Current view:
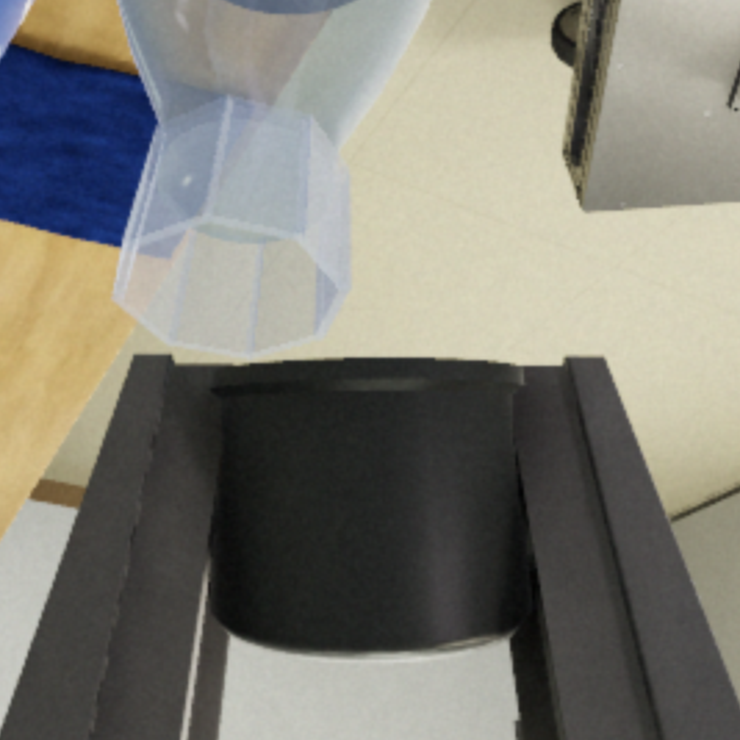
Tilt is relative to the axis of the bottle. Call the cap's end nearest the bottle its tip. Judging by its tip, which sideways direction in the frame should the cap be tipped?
Right

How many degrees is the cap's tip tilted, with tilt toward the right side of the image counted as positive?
-2°

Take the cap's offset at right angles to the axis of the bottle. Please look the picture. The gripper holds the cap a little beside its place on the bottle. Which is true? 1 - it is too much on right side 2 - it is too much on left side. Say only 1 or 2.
1

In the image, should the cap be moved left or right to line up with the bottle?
Left

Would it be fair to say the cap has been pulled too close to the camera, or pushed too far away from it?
pushed

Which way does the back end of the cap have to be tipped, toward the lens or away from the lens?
Toward the lens

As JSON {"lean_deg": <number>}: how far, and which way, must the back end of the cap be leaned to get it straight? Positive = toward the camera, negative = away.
{"lean_deg": 25}
